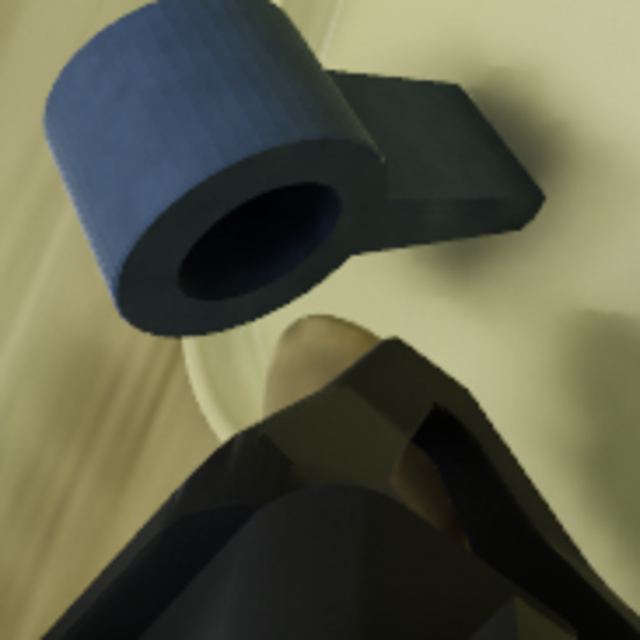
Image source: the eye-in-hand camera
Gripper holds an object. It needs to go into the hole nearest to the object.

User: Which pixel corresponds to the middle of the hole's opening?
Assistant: [262, 242]
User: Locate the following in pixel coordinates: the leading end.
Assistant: [297, 321]
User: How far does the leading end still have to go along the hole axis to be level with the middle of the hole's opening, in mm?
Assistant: 11.3 mm
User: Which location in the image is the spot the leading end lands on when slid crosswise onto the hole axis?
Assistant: [296, 305]
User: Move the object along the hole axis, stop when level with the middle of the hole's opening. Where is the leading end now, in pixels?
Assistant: [264, 259]
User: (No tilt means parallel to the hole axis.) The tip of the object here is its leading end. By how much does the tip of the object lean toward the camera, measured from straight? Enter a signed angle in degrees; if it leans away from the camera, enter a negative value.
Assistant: 4°
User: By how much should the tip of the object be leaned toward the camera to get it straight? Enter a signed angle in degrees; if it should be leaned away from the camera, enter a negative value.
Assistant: -4°
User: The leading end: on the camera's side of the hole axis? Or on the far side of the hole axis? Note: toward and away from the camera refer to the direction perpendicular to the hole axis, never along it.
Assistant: far side
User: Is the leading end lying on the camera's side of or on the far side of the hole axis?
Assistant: far side
